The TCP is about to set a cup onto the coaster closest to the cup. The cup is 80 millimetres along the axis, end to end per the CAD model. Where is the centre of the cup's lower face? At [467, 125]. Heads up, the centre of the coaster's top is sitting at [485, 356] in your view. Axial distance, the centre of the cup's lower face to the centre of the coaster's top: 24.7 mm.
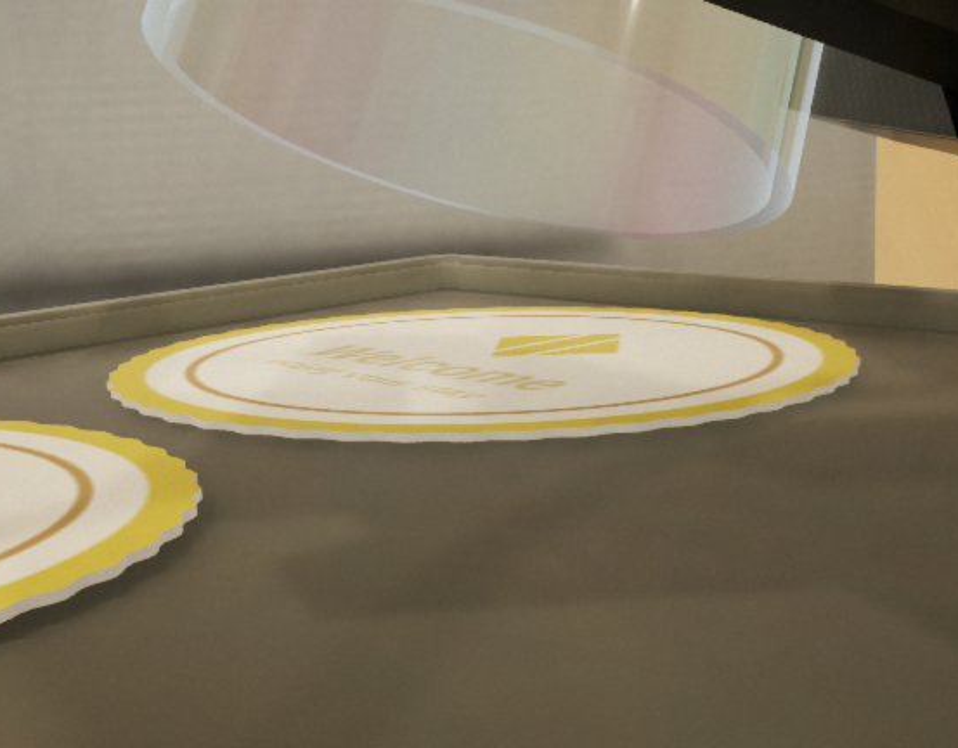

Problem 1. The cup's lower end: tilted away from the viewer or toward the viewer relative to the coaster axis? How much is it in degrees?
20 degrees toward
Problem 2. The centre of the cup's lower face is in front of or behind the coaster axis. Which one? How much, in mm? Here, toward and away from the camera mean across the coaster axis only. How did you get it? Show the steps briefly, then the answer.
Lower end at [467, 125], coaster at [485, 356]
Gap along the axis ≈ 24.7 mm
Pushed straight on, it lands at [474, 352]
Its miss has a component of 4.5 px away from the viewer
Scale that way ≈ 1.48 px/mm
Offset = 4.5 / 1.48 = 3.0 mm
Final answer: 3.0 mm behind
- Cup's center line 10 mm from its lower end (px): [490, 40]
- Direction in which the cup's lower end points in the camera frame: [-0.25, 0.95, -0.17]
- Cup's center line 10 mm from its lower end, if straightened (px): [464, 31]
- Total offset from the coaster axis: 3.3 mm
